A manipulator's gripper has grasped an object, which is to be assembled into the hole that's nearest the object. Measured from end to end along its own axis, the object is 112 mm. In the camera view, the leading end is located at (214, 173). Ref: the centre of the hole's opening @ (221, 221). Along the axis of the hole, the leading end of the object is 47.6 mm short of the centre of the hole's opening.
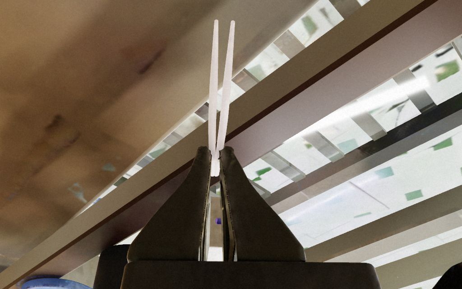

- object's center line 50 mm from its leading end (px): (217, 130)
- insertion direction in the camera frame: [-0.11, 0.67, 0.74]
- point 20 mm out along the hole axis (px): (225, 203)
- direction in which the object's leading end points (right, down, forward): [-0.06, 0.41, 0.91]
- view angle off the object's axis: 20 degrees
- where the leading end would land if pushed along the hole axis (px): (207, 221)
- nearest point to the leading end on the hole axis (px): (230, 174)
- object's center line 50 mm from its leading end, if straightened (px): (224, 101)

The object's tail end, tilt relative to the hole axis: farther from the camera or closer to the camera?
closer

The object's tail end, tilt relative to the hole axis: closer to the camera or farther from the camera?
closer

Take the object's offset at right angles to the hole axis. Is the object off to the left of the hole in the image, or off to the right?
It's off to the left.

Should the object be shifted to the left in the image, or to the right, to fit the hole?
It should be shifted to the right.
